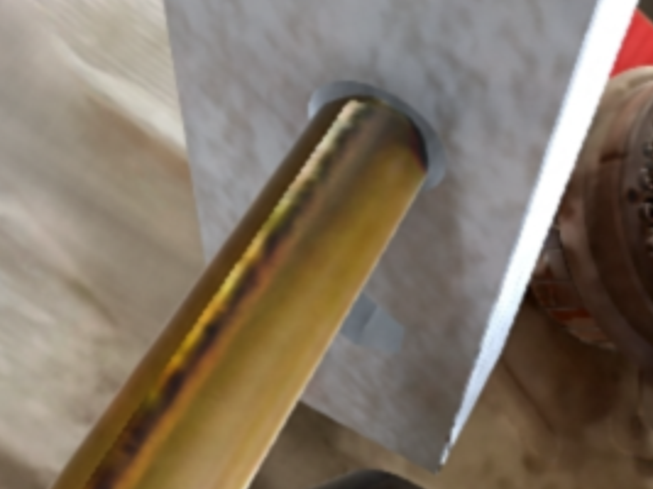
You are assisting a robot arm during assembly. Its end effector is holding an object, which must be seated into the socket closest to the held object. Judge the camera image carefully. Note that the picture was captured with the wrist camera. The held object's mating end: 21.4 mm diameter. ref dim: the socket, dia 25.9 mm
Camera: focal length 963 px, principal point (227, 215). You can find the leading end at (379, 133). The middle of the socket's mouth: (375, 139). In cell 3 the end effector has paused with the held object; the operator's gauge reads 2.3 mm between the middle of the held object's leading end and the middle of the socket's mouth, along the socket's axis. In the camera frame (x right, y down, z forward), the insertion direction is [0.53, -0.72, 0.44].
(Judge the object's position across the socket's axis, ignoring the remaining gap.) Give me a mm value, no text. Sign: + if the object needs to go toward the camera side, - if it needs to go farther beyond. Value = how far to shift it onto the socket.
-5.2

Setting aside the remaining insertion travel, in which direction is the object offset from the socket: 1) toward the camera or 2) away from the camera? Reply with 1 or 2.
1

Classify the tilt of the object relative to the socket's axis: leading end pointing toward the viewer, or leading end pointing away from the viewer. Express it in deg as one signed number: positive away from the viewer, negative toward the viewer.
0

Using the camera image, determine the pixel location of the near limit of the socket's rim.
(402, 99)

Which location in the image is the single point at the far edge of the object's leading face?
(361, 159)

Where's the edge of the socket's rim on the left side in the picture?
(311, 97)

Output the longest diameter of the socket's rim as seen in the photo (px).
155 px

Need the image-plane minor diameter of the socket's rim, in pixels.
88 px

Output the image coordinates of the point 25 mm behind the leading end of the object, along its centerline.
(303, 245)

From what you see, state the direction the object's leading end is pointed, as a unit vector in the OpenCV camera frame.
[0.53, -0.72, 0.44]

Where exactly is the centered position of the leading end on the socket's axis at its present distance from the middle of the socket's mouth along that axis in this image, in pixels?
(369, 148)

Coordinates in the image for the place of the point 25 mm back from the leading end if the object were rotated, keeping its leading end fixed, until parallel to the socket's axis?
(303, 245)
